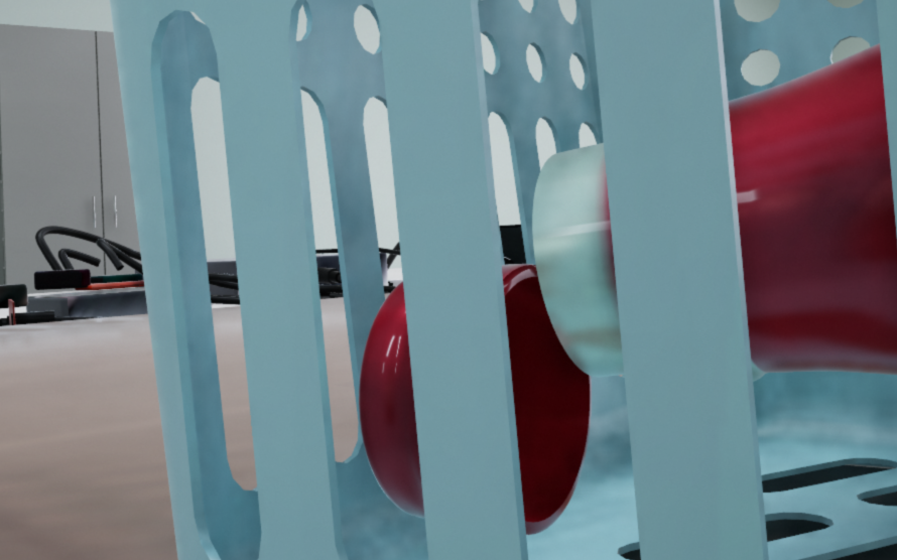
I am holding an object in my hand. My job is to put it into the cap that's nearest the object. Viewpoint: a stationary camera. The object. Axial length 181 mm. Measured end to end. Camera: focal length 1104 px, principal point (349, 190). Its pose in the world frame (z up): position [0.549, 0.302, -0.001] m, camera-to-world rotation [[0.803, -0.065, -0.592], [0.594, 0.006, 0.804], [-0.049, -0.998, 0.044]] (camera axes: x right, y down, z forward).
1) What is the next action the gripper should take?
Swing the object's back end 7° toward the bottom of the picture and 2° toward the viewer, pivoting on its leading end. Shift the object 16.6 mm toward the bottom of the picture and 6.8 mm toward the viewer. Then slide it straight in.
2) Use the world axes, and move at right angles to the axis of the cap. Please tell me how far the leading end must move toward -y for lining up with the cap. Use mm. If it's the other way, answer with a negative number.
+8.4
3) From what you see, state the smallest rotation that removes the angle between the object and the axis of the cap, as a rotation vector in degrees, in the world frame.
[0, 7, -3]
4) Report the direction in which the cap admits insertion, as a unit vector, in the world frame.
[-1.00, 0.00, 0.00]
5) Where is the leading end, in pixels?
(583, 263)
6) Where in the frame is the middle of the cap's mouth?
(538, 397)
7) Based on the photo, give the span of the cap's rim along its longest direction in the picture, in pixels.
244 px
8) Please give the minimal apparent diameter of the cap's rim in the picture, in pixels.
110 px
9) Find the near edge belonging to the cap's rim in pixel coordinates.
(477, 403)
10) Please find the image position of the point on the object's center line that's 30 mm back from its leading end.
(832, 222)
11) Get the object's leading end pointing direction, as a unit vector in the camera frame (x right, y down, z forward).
[-0.82, 0.19, 0.54]
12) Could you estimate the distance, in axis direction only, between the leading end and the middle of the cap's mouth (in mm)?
3.1 mm
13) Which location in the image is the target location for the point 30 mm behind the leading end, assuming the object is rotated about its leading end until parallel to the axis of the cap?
(834, 255)
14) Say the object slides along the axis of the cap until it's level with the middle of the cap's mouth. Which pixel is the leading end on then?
(561, 263)
